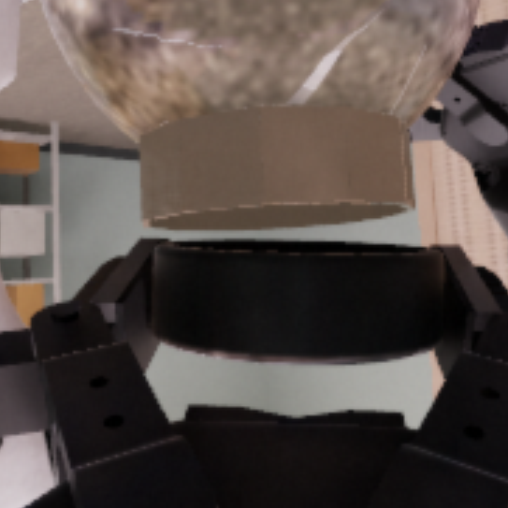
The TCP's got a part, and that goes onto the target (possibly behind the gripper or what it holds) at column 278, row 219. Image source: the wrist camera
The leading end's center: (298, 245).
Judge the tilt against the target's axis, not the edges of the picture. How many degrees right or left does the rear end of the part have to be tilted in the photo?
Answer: 4° right.
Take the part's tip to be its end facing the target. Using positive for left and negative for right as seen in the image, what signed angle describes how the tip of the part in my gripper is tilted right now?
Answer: -4°
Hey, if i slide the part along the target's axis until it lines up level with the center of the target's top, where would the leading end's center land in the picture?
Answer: (297, 222)
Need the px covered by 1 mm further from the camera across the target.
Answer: 0.4
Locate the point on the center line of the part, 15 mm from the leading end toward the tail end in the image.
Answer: (297, 310)
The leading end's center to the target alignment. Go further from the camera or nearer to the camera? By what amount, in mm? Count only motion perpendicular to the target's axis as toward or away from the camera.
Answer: Can't tell exactly from this view: probably between 32 mm nearer and 5 mm nearer. A closer look or another angle would help.
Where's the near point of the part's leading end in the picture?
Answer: (300, 253)
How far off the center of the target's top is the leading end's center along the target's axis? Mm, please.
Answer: 5 mm
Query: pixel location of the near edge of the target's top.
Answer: (274, 203)
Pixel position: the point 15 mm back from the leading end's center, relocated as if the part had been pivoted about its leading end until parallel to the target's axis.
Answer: (302, 310)
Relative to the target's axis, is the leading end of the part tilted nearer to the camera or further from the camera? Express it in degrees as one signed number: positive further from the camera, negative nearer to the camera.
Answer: -6
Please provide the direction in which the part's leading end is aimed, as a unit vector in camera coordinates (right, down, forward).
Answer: [0.02, -1.00, 0.02]
